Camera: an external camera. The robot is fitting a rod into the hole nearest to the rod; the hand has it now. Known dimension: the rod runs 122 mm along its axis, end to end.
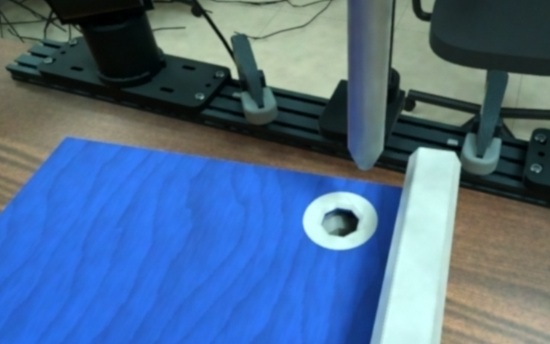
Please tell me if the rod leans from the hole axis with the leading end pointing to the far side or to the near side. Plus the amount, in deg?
2.2° to the near side
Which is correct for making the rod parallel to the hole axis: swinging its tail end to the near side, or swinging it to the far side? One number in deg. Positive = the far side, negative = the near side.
-2.2
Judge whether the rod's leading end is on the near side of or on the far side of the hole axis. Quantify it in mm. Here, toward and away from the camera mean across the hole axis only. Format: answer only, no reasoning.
3.4 mm to the far side
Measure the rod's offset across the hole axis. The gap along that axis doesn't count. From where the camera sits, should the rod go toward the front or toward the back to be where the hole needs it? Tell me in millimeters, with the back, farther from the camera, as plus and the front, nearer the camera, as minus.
-3.4 mm
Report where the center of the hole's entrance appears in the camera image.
[340, 219]
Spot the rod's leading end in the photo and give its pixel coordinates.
[365, 166]
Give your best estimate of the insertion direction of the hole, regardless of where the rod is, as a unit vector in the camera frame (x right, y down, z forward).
[0.02, 0.62, 0.79]
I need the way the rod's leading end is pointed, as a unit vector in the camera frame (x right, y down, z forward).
[0.02, 0.65, 0.76]
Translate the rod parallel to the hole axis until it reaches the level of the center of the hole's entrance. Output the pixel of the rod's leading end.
[364, 208]
